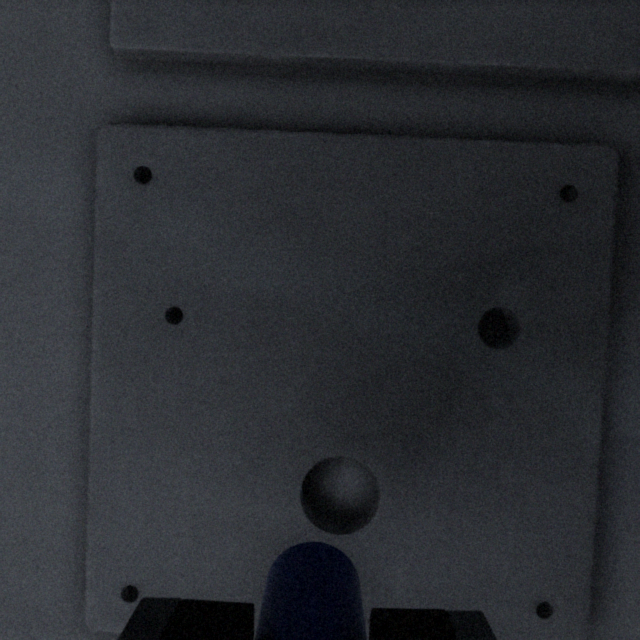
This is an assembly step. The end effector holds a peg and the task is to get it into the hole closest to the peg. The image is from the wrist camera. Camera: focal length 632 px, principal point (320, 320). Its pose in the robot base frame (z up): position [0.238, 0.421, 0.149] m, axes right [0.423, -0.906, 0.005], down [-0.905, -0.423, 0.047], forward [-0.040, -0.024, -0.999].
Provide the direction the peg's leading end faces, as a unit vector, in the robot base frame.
[0.00, -0.01, -1.00]
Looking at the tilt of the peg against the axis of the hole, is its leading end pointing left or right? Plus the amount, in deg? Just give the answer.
1° right
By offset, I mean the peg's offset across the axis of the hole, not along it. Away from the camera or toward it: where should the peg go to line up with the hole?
Toward it
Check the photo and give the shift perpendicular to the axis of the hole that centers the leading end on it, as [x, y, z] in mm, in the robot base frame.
[8.0, -2.7, 0.0]
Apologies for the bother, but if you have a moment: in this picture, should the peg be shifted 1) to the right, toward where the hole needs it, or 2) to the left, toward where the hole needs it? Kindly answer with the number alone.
1
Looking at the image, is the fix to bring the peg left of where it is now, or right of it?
The fix is to bring it right.
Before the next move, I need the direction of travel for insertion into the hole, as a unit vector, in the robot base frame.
[0.00, 0.00, -1.00]
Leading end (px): (312, 586)
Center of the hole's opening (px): (340, 495)
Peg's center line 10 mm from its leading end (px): (311, 616)
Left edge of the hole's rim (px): (300, 497)
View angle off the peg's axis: 26°
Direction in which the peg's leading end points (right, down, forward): [0.00, -0.05, 1.00]
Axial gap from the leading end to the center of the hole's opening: 29 mm
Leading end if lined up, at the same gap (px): (347, 551)
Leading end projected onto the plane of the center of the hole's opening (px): (313, 523)
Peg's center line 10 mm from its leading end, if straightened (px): (312, 617)
